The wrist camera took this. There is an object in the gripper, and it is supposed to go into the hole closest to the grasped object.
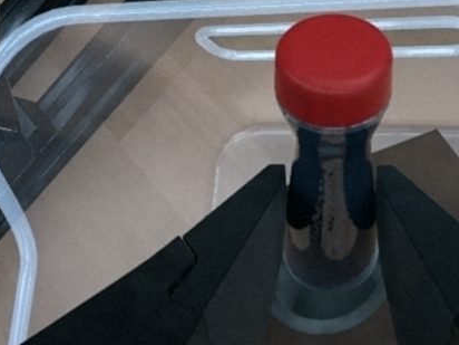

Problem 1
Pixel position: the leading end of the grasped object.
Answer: x=330, y=249
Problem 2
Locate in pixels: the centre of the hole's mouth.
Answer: x=325, y=267
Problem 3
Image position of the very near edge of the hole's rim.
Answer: x=340, y=316
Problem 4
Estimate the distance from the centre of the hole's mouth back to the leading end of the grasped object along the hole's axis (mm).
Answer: 7.0
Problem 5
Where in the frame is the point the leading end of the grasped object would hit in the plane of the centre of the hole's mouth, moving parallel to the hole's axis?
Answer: x=335, y=265
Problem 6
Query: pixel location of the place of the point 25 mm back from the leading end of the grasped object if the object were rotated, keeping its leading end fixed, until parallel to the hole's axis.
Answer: x=309, y=178
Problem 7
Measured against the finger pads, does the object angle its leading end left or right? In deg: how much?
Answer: 0.8° left
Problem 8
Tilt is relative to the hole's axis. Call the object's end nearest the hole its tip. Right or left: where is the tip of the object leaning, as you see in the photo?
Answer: left
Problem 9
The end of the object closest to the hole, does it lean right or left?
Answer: It leans left.
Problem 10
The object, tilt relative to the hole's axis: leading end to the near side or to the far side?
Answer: Far side
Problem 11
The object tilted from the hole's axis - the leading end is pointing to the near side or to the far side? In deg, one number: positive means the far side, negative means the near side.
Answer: 9.6
